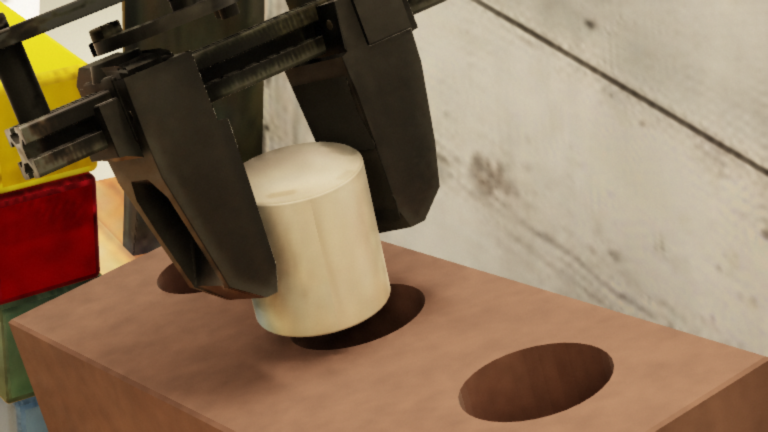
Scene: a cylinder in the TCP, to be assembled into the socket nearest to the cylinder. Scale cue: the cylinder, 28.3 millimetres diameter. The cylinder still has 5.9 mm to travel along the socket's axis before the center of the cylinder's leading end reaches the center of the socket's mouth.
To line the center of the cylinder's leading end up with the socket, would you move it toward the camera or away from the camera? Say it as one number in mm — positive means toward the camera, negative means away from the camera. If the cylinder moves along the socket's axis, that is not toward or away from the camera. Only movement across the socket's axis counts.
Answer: -2.3

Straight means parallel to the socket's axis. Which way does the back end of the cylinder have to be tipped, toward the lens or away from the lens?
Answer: Away from the lens

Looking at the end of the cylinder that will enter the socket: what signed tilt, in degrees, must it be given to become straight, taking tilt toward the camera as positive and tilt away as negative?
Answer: 4.7°

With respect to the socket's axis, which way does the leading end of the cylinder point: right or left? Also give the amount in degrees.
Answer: 3.5° left

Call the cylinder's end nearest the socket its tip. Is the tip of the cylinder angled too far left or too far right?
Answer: Too far left

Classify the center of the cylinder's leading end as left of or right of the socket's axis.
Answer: left

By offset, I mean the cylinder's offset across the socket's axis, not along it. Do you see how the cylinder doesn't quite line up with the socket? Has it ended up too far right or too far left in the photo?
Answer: It's ended up too far left.

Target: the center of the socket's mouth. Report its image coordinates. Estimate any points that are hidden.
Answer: (357, 315)

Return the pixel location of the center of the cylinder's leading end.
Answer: (323, 303)

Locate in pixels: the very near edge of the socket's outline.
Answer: (365, 343)

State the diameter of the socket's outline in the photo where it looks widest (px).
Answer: 141

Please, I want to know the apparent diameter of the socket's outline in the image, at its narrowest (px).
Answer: 55

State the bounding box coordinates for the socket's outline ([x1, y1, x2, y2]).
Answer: [289, 283, 424, 349]

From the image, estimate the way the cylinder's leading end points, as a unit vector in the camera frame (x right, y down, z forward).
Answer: [0.19, 0.89, 0.42]

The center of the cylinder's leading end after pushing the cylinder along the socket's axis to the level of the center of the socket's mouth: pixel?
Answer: (331, 328)

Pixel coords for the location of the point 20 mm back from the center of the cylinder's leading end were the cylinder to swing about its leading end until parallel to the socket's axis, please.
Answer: (297, 215)

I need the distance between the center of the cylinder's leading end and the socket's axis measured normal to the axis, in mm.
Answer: 6.3
